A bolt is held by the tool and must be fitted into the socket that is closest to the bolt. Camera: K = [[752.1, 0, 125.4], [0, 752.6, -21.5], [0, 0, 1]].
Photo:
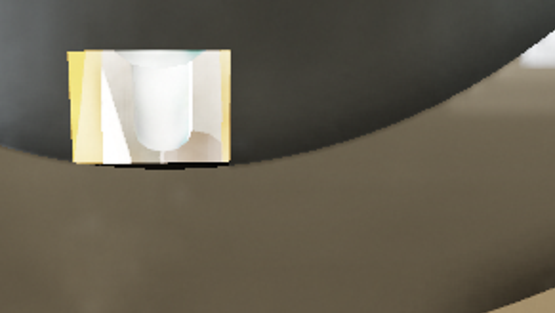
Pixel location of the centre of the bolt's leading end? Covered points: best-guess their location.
(163, 129)
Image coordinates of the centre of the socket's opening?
(193, 156)
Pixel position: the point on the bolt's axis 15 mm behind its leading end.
(161, 71)
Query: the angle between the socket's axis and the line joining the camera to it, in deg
38 degrees
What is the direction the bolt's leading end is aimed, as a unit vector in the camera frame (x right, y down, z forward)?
[0.05, 0.81, 0.59]
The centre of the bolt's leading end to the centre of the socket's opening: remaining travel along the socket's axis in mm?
2.1 mm
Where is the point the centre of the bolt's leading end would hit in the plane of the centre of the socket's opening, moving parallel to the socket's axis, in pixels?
(163, 136)
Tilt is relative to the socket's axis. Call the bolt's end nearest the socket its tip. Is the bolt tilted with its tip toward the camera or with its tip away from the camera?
It's tilted 2° with its tip toward the camera.
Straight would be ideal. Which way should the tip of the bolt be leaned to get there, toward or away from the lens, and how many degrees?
Away from the lens, 2°
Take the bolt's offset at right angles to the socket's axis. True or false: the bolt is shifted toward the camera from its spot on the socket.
False
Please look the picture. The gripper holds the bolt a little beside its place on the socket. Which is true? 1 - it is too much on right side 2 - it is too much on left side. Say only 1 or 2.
2
